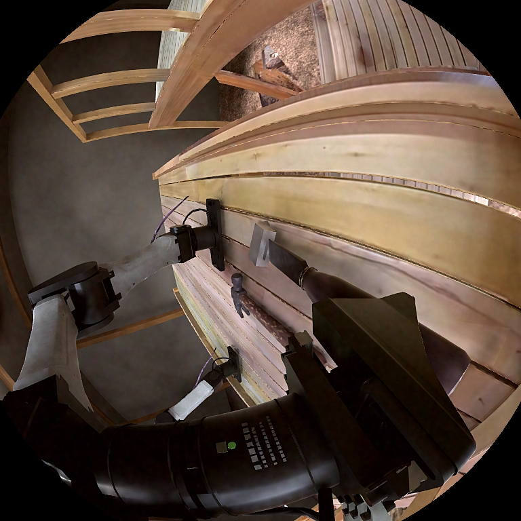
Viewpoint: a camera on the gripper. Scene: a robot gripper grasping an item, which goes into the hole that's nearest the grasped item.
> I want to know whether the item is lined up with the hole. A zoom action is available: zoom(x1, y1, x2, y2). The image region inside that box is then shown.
zoom(250, 210, 350, 310)
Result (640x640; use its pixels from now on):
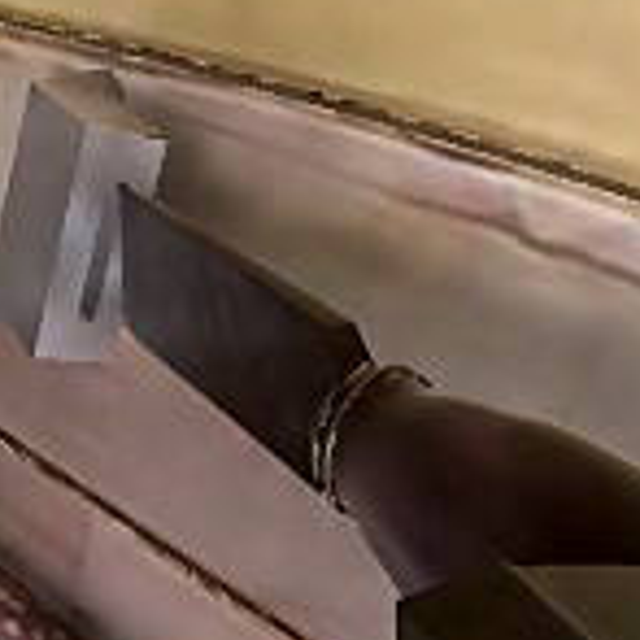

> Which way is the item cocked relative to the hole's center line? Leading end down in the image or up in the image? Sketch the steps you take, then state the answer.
Leading end at (122, 255)
50 mm back along its center line: (207, 316)
If it were straight, that would be at (199, 333)
The difference has a component of 15.8 px up in the image
At about 4.22 px/mm, that's 15.8 / 4.22 = 3.7 mm
Its back end leans asin(3.7 / 50) = 4° that way, so its leading end points down in the image
Final answer: down

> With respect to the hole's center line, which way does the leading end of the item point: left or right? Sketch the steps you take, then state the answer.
Leading end at (122, 255)
50 mm back along its center line: (207, 316)
If it were straight, that would be at (199, 333)
The difference has a component of 7.3 px right
At about 4.27 px/mm, that's 7.3 / 4.27 = 1.7 mm
Its back end leans asin(1.7 / 50) = 2° that way, so its leading end points left
Final answer: left

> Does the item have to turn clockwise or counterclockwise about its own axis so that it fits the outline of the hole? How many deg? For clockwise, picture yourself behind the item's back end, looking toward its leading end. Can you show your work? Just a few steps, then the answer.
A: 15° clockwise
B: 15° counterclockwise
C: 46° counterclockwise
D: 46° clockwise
Across its leading end, its midline runs from (119, 183) to (124, 324)
Matched to the hole, that would run from (137, 183) to (107, 325)
So it's rolled about 15° counterclockwise
Final answer: A

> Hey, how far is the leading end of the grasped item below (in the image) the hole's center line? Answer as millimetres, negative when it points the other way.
-0.3
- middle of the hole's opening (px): (101, 253)
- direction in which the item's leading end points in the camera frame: [-0.33, -0.31, 0.89]
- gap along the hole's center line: 3.4 mm
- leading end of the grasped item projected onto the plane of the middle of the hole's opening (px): (117, 250)
